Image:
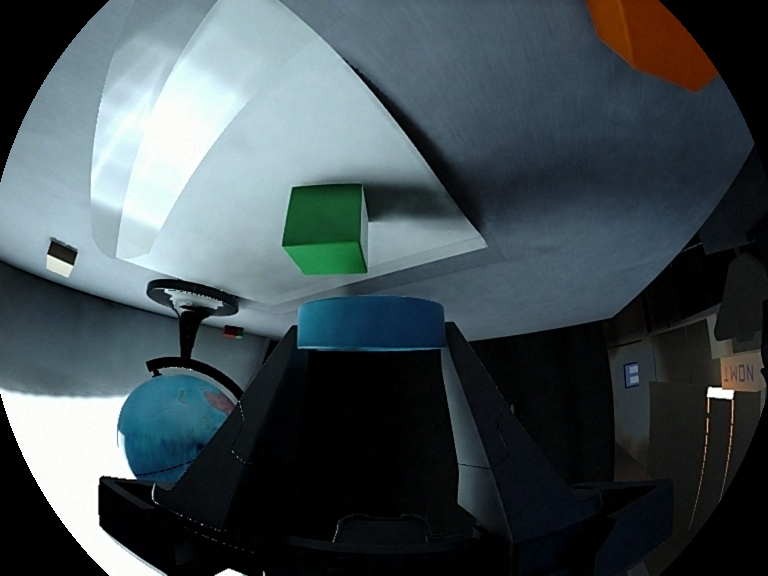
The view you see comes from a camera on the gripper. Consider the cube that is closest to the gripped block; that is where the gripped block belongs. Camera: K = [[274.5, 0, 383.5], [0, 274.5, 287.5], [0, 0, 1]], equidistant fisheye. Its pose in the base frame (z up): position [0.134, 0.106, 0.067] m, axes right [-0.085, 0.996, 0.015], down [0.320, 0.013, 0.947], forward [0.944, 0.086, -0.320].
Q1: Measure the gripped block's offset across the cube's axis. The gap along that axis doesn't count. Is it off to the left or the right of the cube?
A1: right
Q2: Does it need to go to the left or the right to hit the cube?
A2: left
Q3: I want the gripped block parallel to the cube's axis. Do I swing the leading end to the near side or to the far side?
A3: far side
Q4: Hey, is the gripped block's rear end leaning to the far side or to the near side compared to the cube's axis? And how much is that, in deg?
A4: far side, 4.7°
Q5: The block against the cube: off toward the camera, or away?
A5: away
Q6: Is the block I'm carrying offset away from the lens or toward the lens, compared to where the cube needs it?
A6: It's offset away from the lens.
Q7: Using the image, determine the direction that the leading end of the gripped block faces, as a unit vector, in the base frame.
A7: [-0.08, -0.01, -1.00]
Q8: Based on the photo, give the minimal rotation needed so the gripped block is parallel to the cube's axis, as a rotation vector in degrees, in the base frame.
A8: [0, -5, 0]
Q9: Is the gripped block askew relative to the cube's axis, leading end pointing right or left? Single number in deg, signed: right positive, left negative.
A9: -0.6
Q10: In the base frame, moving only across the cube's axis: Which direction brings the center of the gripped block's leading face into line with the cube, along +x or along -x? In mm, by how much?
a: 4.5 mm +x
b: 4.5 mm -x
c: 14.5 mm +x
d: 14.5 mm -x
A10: b
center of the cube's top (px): [327, 261]
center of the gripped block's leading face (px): [371, 310]
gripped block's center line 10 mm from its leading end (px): [371, 338]
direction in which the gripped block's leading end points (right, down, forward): [-0.01, -0.97, 0.24]
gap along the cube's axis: 16.6 mm
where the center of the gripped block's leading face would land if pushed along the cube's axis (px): [371, 267]
